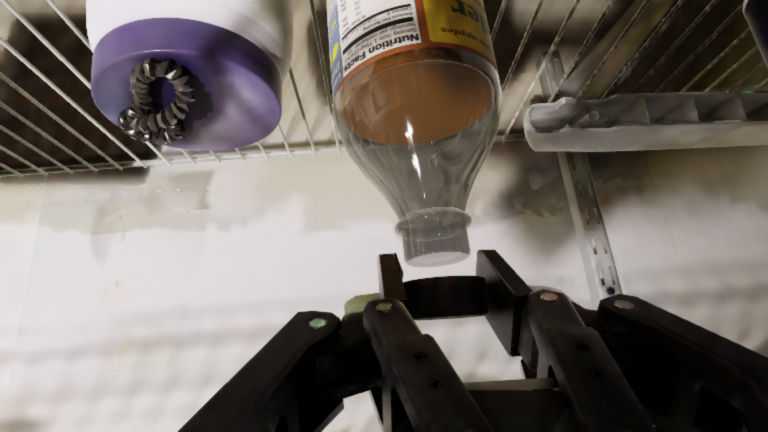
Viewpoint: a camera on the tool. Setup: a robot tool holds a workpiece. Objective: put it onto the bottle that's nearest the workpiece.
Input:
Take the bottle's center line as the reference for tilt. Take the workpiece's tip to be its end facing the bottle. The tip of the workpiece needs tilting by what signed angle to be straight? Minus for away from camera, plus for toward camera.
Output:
-4°

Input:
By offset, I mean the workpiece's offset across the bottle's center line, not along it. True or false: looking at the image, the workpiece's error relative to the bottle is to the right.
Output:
True

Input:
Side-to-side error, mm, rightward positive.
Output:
0.9 mm

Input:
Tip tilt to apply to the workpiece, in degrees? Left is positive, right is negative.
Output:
+2°

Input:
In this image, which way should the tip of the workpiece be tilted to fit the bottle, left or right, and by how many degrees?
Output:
Left, 2 degrees

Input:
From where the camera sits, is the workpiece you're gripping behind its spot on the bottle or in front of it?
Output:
In front

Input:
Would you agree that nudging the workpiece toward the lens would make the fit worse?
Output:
Yes
